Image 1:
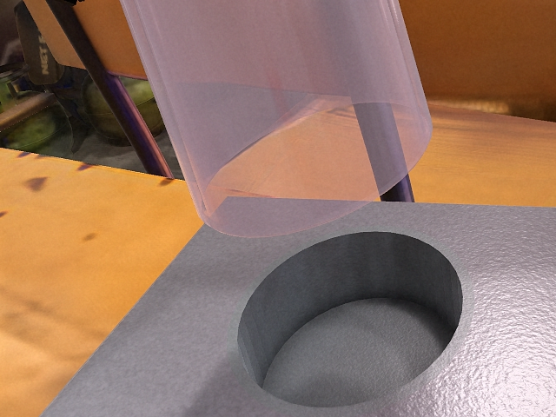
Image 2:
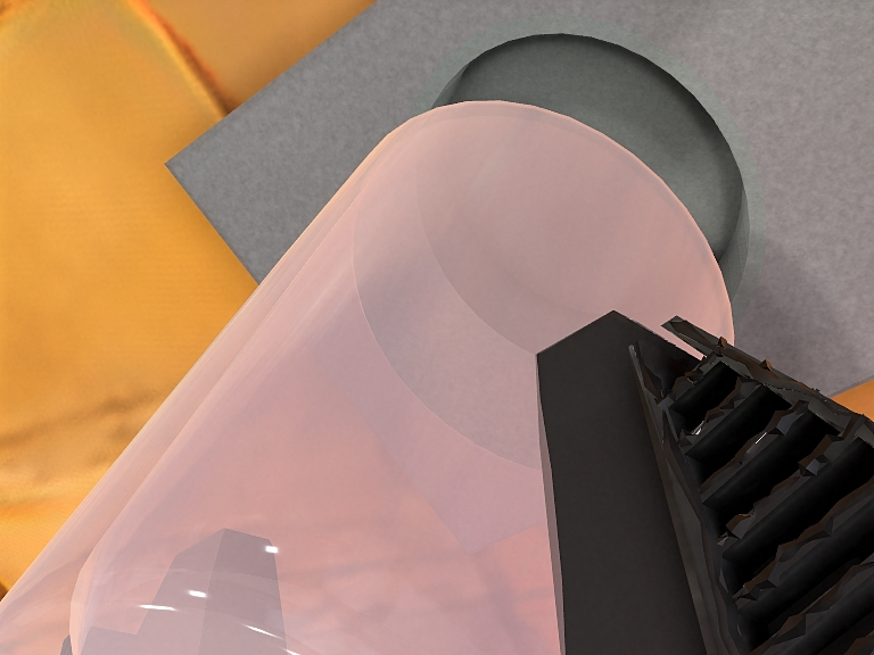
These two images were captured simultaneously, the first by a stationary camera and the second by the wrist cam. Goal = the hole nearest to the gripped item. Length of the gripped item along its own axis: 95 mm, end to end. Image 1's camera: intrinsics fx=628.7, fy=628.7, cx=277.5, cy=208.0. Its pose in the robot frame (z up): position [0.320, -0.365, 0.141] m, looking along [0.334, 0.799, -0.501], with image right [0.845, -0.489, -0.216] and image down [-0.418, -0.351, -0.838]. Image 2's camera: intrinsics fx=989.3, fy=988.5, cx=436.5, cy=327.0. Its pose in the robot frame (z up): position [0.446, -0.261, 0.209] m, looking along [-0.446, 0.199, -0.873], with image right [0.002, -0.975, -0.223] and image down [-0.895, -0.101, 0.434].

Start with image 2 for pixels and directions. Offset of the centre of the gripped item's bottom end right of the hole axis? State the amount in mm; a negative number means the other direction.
-3.1
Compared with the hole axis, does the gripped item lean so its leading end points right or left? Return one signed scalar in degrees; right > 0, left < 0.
3
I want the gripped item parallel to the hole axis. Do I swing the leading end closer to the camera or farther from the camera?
farther
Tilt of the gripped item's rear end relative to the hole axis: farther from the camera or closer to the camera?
farther
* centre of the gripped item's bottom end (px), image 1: (313, 161)
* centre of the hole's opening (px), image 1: (348, 305)
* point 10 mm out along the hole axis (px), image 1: (341, 276)
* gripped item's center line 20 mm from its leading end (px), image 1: (289, 83)
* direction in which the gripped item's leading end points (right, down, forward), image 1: [0.29, 0.84, 0.46]
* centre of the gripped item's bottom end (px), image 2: (530, 305)
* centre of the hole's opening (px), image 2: (578, 214)
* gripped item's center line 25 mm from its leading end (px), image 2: (489, 392)
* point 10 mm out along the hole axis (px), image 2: (572, 233)
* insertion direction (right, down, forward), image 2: [0.22, -0.43, 0.87]
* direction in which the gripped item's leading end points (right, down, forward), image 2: [0.29, -0.47, 0.83]
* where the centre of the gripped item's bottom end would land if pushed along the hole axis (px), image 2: (562, 210)
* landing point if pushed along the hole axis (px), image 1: (343, 299)
